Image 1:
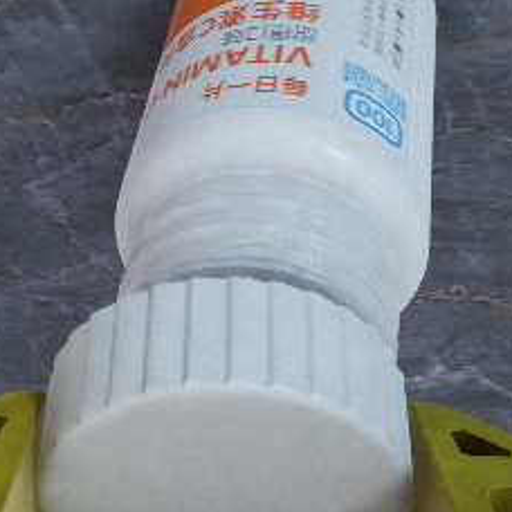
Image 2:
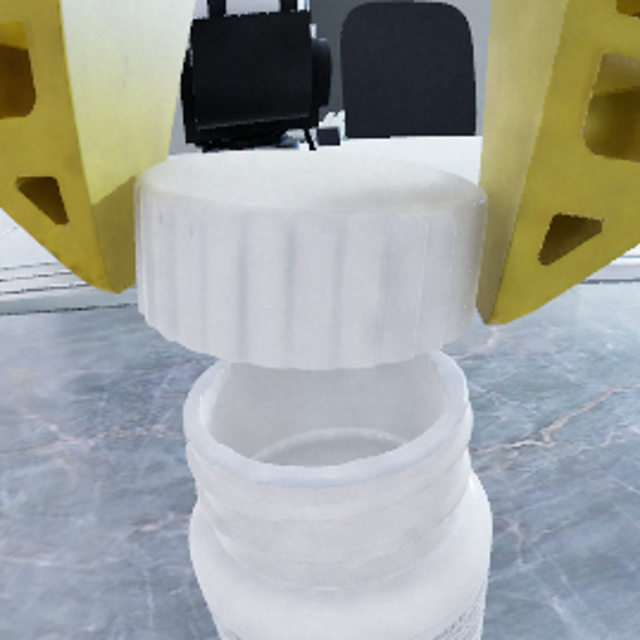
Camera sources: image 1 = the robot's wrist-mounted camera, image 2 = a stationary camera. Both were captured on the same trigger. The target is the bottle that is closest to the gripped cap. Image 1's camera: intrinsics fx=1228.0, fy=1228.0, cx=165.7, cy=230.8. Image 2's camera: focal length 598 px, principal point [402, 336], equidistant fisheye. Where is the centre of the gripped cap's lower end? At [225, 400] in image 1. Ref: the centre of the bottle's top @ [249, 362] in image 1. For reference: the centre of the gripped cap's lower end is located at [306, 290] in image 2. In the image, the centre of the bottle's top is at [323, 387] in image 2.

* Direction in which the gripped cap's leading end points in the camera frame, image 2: [-0.10, 0.90, 0.41]
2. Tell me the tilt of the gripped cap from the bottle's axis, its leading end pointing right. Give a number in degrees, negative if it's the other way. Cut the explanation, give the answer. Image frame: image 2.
-7
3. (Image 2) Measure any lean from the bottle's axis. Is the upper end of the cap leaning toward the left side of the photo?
No
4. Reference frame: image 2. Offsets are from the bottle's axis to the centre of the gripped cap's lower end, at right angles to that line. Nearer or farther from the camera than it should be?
farther
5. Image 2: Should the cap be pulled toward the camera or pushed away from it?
pulled
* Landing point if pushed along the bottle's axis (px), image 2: [314, 366]
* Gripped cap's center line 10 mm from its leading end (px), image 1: [224, 470]
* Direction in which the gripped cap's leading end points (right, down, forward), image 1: [0.05, -0.69, 0.73]
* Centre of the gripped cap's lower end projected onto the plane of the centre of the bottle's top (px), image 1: [237, 332]
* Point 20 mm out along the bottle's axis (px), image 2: [308, 230]
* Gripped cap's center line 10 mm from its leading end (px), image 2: [310, 212]
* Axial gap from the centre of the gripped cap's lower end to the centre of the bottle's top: 11 mm
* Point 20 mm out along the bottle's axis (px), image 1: [227, 494]
